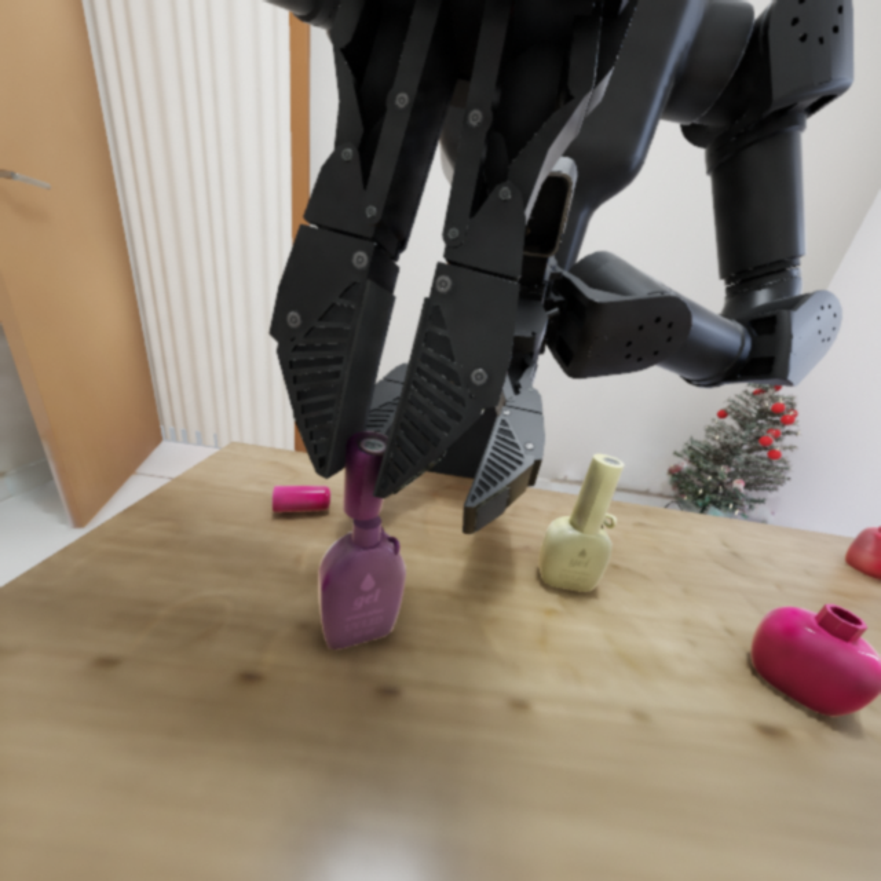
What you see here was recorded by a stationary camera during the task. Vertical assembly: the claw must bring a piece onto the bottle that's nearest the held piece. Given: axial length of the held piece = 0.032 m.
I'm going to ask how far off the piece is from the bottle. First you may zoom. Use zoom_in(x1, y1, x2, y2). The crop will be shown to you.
zoom_in(280, 380, 460, 560)
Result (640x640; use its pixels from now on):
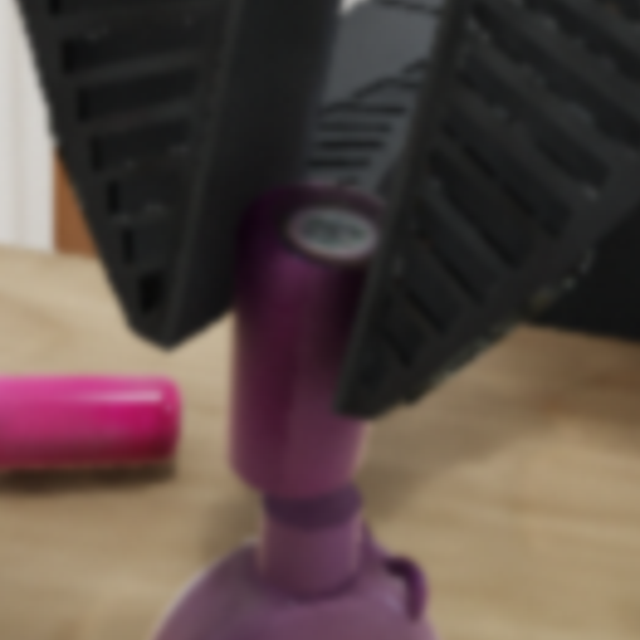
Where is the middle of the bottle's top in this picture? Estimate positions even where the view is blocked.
[312, 499]
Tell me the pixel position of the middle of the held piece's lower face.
[293, 453]
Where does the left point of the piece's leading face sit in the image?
[224, 448]
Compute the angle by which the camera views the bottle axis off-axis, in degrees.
54°
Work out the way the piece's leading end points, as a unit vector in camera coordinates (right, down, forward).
[-0.22, 0.84, 0.50]
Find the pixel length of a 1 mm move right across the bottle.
8.9
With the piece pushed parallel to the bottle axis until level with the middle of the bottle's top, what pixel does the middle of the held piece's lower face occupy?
[290, 494]
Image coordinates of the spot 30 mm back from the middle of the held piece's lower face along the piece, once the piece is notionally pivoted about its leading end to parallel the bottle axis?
[311, 211]
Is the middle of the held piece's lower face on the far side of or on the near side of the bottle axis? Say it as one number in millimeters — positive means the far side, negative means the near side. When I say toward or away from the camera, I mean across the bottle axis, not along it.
0.7
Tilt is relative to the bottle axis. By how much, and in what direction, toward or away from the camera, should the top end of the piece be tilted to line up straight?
8° away from the camera
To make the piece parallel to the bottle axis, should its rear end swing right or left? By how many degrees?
left, 3°
